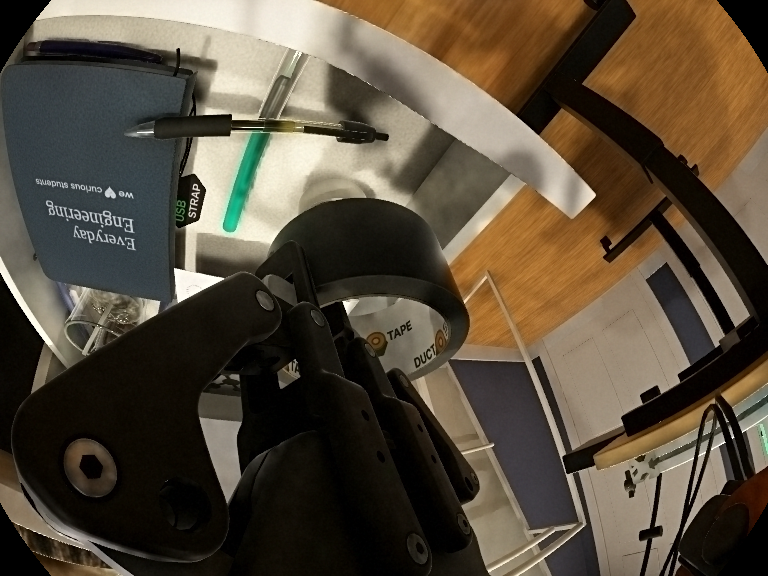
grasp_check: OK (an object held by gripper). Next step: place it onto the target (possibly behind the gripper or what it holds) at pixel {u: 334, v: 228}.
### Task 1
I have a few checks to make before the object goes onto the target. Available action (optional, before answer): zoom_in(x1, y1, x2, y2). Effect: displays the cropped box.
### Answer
zoom_in(180, 110, 480, 410)
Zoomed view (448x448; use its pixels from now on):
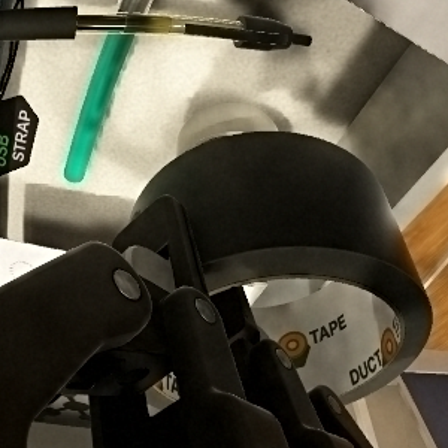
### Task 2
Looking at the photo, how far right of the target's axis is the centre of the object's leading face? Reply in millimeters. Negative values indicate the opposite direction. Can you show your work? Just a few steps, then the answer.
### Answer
Leading end at (260, 243), target at (230, 177)
Gap along the axis ≈ 40.7 mm
Pushed straight on, it lands at (250, 170)
Its miss has a component of 20.5 px right
Scale that way ≈ 2.35 px/mm
Offset = 20.5 / 2.35 = 8.7 mm
So: +8.7
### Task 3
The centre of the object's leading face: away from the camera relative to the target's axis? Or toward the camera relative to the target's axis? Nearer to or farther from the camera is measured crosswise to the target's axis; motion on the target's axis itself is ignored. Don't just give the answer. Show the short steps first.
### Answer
Leading end at (260, 243), target at (230, 177)
Gap along the axis ≈ 40.7 mm
Pushed straight on, it lands at (250, 170)
Its miss has a component of 4.8 px toward the camera
Scale that way ≈ 1.74 px/mm
Offset = 4.8 / 1.74 = 2.8 mm
So: toward
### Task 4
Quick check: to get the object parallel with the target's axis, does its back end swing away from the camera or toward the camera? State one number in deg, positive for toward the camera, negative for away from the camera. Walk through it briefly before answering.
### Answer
If it were straight, the object would be seen about 51° from end-on
It's seen about 46° from end-on
Its back end leans 51 - 46 = 5° toward the camera, so its leading end points away from the camera
So: -5
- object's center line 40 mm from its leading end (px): (272, 337)
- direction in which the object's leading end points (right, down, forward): [-0.15, -0.75, 0.64]
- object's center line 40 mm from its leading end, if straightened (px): (274, 341)
